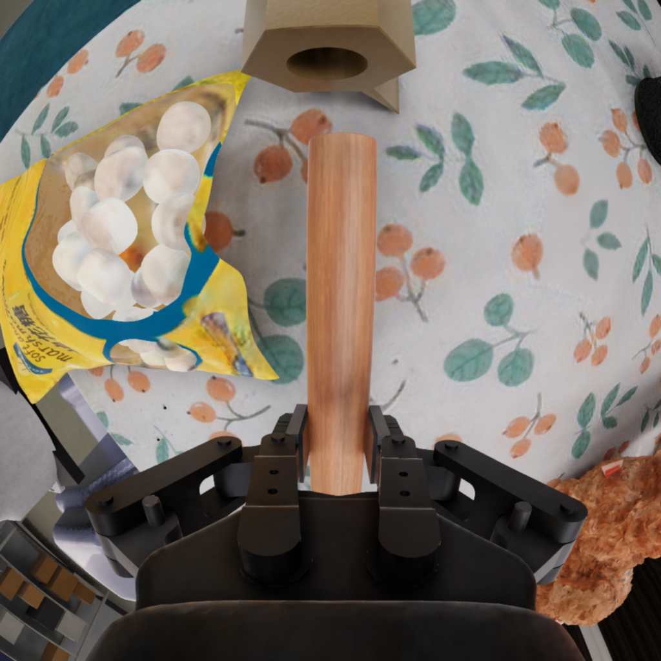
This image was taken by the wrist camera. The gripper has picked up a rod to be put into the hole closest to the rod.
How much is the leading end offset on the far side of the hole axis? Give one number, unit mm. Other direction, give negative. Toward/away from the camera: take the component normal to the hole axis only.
+2.5

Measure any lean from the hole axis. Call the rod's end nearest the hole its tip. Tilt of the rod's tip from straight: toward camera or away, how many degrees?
Away, 2°

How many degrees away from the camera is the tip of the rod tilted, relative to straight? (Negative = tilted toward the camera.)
2°
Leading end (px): (343, 141)
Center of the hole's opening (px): (327, 65)
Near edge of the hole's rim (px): (326, 46)
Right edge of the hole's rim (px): (368, 66)
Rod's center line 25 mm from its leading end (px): (342, 203)
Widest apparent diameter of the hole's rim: 82 px
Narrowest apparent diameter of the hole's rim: 33 px
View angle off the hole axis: 63°
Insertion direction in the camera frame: [0.00, -0.94, -0.34]
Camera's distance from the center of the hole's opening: 13.9 cm
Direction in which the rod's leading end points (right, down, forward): [0.01, -0.95, -0.31]
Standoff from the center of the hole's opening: 32.9 mm
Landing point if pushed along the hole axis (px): (342, 67)
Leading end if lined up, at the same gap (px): (327, 139)
